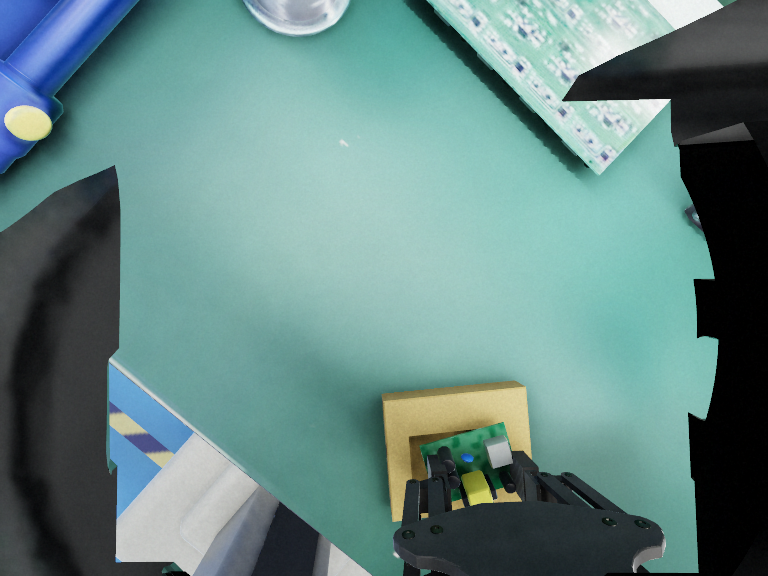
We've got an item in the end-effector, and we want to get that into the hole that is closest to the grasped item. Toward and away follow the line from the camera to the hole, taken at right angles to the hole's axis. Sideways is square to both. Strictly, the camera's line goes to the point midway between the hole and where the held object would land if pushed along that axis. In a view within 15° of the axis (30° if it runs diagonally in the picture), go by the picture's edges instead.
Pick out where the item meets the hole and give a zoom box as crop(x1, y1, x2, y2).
crop(360, 350, 560, 550)
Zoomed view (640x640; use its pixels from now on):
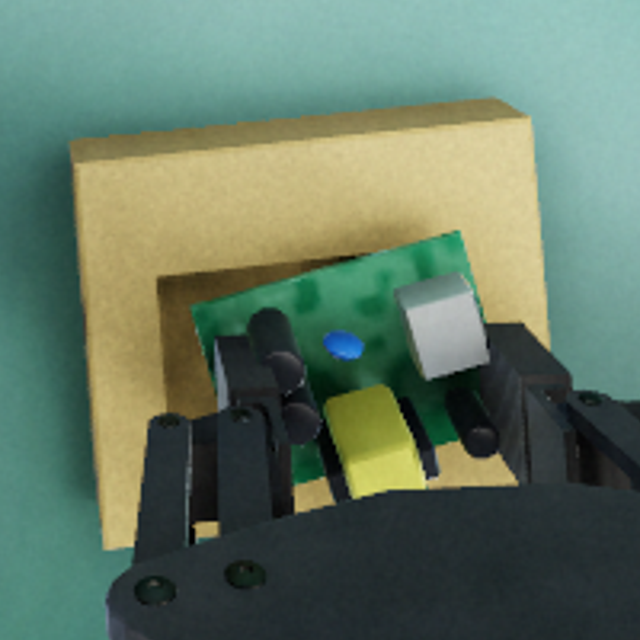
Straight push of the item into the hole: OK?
No. Swing the item's rear end 7° to the right and 2° nearer to the camera, pivoting on its leading end. Roll it 12° clockwise, as seen from its rear end. Move the item 8.3 mm to the left. Then slide it straight in.
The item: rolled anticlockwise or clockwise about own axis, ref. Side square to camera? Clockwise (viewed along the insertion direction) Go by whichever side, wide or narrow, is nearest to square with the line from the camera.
Clockwise
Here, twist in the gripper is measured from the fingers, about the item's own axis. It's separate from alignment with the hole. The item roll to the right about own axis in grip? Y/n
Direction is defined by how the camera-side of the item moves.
No
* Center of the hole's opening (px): (296, 363)
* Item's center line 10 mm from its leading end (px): (366, 398)
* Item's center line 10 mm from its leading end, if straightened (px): (371, 393)
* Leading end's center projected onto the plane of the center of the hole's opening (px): (334, 337)
